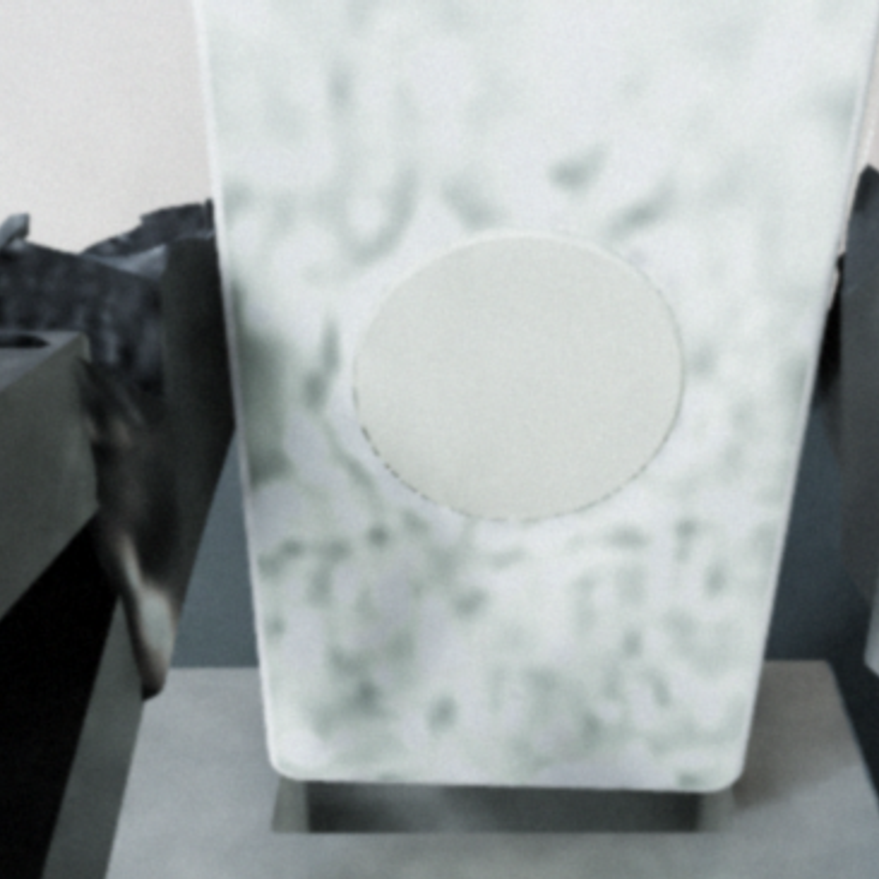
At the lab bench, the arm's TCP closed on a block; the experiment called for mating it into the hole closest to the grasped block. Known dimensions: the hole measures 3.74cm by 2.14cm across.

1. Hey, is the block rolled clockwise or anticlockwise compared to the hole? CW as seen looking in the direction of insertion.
Clockwise

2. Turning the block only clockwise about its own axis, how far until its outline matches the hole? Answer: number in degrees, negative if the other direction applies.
-2

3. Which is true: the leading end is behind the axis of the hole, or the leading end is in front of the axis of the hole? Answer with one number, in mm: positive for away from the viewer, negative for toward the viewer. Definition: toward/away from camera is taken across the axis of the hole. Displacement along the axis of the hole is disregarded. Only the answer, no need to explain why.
0.2

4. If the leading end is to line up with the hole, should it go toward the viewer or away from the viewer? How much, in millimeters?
Toward, 0.2 mm

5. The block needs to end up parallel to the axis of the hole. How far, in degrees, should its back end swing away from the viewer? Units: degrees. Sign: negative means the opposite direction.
11

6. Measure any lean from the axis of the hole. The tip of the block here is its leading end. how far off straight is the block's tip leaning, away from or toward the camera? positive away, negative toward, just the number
+11°

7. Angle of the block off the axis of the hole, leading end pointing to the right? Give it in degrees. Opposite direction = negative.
-1
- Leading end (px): [503, 699]
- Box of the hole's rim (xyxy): [269, 690, 741, 833]
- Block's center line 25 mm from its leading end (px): [509, 445]
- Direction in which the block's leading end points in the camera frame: [0.07, 0.70, 0.71]
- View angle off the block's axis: 47 degrees
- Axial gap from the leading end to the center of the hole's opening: 5.7 mm
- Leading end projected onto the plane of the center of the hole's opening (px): [503, 757]
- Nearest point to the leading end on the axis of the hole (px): [500, 700]
